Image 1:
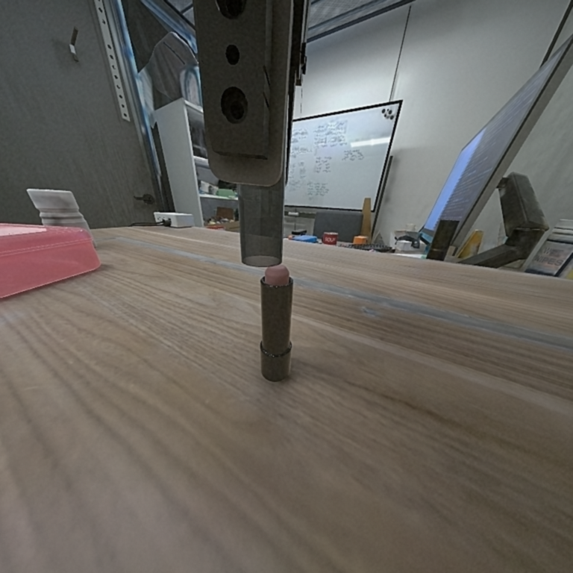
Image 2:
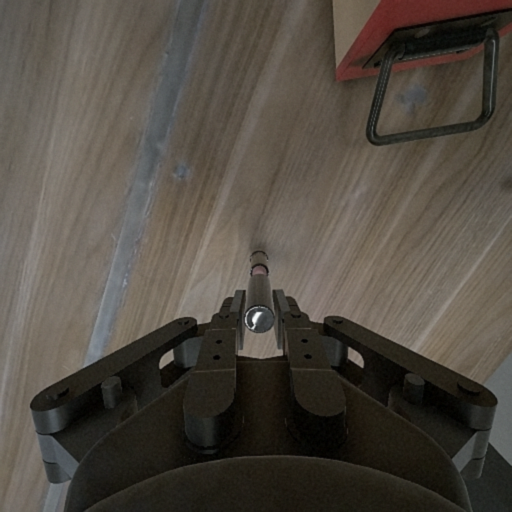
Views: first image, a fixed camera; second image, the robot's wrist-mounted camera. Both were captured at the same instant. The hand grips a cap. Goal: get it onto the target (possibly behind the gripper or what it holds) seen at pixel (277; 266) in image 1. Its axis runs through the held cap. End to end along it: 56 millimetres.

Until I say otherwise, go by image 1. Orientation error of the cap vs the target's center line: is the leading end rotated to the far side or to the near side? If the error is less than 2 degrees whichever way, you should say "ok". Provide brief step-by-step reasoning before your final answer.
If it were straight, the cap would be seen about 73° from end-on
It's seen about 73° from end-on
Its rear end leans 73 - 73 = 0°
Answer: ok
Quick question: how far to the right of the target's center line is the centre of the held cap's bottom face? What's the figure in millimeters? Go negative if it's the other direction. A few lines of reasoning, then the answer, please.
Leading end at (262, 260), target at (277, 266)
Gap along the axis ≈ 2.2 mm
Pushed straight on, it lands at (262, 265)
Its miss has a component of 15.0 px left
Scale that way ≈ 2.16 px/mm
Offset = 15.0 / 2.16 = 6.9 mm
Answer: -6.9
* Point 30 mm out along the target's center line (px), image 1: (278, 192)
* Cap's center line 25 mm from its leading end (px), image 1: (261, 200)
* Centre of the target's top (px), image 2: (259, 275)
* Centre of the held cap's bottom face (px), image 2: (259, 284)
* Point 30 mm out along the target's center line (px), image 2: (259, 289)
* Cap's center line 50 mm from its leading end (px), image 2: (259, 314)
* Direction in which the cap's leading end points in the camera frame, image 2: [0.02, -0.24, 0.97]
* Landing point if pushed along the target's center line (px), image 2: (259, 283)
